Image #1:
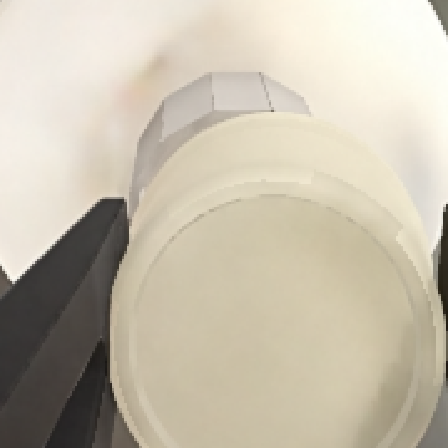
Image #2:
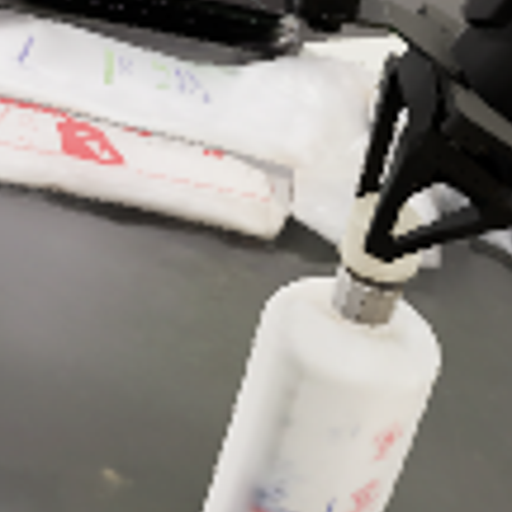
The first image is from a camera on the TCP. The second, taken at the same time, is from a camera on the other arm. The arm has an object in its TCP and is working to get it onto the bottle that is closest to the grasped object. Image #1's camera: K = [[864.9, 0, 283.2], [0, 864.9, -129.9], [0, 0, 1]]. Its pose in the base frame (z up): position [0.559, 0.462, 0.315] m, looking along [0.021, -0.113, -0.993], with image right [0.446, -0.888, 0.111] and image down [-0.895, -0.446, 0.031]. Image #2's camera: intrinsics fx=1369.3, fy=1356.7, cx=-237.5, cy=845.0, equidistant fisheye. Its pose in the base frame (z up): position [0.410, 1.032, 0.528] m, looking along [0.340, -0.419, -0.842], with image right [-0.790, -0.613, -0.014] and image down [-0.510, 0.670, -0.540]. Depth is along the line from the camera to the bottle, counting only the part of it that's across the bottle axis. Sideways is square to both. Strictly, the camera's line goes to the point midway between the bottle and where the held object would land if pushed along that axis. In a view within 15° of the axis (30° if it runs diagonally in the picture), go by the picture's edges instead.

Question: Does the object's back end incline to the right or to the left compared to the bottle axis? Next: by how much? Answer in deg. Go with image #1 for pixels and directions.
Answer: 6° left
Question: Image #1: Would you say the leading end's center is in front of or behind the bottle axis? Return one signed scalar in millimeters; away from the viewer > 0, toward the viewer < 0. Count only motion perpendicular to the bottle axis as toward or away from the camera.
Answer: 3.2
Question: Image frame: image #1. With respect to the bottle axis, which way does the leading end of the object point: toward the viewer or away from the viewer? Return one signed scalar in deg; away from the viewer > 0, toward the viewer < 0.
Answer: 8
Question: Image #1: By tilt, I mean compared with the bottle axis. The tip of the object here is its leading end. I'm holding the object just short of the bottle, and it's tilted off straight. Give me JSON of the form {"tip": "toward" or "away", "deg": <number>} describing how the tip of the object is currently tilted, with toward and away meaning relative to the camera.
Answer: {"tip": "away", "deg": 8}
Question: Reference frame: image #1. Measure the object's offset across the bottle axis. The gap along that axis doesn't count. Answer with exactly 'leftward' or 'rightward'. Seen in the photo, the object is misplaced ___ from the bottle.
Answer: rightward
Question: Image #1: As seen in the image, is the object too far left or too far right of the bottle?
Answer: Too far right
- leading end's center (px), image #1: (278,260)
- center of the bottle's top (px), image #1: (240,218)
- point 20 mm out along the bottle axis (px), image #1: (250,289)
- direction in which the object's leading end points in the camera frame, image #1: [0.01, 0.09, 1.00]
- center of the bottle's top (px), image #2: (371,274)
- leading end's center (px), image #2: (379,256)
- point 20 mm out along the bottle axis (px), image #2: (382,241)
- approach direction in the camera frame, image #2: [0.01, 0.54, 0.84]
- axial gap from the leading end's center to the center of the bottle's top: 8.3 mm
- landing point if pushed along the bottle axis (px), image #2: (375,270)
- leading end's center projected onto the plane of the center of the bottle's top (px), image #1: (272,232)
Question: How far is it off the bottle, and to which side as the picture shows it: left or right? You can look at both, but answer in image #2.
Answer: 0.9 mm to the right
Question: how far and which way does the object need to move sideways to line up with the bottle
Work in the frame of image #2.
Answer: 0.9 mm left
